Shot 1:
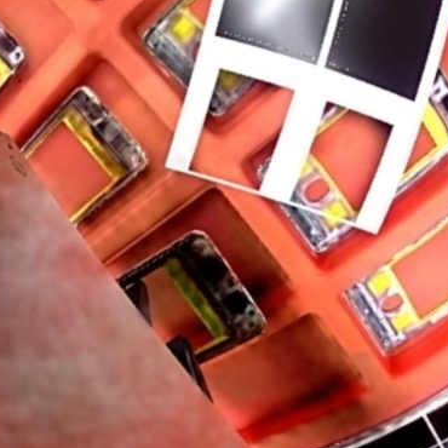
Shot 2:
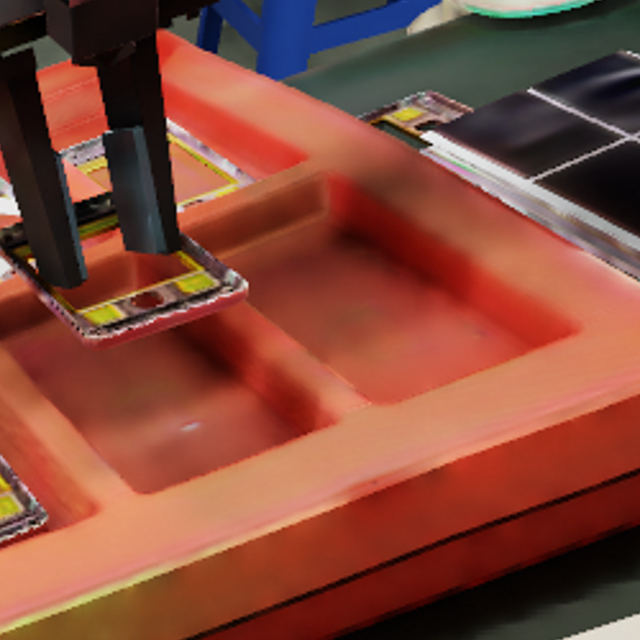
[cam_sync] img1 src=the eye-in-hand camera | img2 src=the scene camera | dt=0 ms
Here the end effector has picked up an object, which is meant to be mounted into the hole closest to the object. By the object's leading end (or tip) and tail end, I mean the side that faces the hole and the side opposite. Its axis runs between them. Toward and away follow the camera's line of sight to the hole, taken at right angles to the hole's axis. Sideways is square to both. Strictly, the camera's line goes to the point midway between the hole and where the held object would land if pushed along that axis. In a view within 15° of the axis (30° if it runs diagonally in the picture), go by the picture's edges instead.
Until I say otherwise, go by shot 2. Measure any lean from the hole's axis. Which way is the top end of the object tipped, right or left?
It's tipped left.

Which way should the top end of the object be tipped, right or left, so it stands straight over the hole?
It should be tipped right.

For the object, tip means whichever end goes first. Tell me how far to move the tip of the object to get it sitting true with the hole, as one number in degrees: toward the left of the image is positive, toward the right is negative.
2°

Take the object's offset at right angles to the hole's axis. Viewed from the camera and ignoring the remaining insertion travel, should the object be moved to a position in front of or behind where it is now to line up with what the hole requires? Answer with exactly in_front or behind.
in_front

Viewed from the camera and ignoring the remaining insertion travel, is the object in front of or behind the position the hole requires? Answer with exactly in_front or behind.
behind

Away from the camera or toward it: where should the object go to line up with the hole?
Toward it

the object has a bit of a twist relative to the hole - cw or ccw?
cw

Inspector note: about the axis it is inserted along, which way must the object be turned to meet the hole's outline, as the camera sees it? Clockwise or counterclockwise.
counterclockwise

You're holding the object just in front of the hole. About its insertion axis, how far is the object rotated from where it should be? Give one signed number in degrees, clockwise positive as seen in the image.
+5°

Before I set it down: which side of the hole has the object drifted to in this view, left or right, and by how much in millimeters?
Left, 7.9 millimeters

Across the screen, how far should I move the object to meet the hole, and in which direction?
7.9 mm to the right

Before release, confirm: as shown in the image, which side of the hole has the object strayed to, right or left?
Left

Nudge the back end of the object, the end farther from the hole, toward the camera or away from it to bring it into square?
Toward the camera

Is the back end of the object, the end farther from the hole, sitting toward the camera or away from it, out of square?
Away from it
